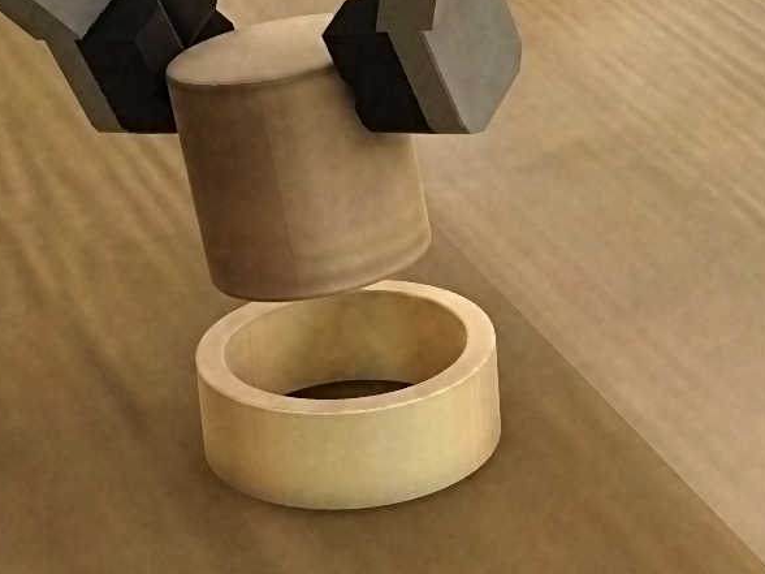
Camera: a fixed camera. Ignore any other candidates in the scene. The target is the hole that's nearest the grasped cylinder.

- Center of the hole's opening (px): (345, 343)
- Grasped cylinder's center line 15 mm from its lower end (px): (299, 152)
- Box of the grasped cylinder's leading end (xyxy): [212, 220, 432, 304]
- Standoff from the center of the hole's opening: 0.0138 m
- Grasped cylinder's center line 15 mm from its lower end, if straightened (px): (312, 153)
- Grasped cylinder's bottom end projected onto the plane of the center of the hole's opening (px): (330, 356)

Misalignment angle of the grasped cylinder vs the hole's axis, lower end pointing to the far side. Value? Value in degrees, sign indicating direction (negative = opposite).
-5.1

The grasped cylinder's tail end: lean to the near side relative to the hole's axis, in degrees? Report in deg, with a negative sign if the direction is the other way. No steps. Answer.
-5.1

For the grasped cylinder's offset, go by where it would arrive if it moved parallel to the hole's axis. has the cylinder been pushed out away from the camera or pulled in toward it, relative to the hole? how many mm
pulled in toward the camera, 3.6 mm

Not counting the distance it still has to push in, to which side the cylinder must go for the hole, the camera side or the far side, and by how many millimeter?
To the far side, 3.6 mm.
